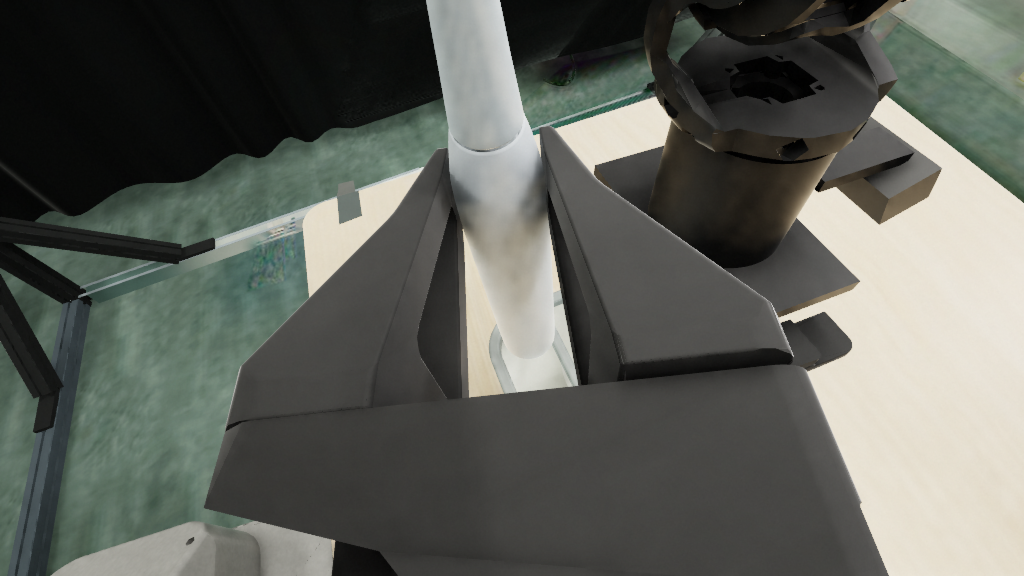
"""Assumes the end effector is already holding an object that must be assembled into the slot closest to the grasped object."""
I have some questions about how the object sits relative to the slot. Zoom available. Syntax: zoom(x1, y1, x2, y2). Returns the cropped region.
zoom(360, 160, 710, 510)
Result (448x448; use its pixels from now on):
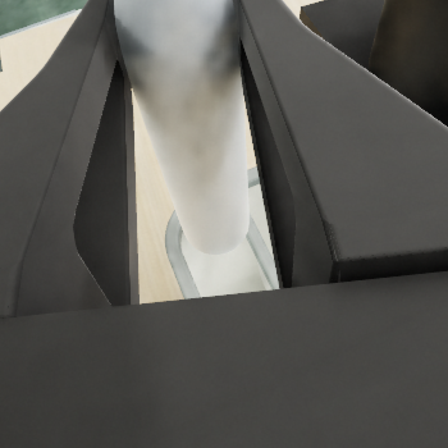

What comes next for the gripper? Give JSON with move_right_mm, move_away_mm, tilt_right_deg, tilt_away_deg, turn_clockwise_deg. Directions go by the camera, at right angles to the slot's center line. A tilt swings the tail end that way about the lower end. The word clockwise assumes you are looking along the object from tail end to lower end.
{"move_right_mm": -0.1, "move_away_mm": -0.5, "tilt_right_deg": 0, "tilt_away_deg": 11, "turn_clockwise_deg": 0}
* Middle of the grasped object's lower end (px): (216, 224)
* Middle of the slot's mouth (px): (224, 264)
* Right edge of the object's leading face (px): (247, 217)
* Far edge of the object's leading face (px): (209, 194)
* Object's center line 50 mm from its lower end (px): (206, 174)
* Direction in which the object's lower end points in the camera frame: [0.09, 0.38, 0.92]
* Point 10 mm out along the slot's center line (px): (222, 254)
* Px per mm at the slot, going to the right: 2.4
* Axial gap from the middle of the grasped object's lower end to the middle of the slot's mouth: 36 mm
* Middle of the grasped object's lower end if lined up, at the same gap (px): (216, 225)
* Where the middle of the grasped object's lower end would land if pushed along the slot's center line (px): (224, 263)
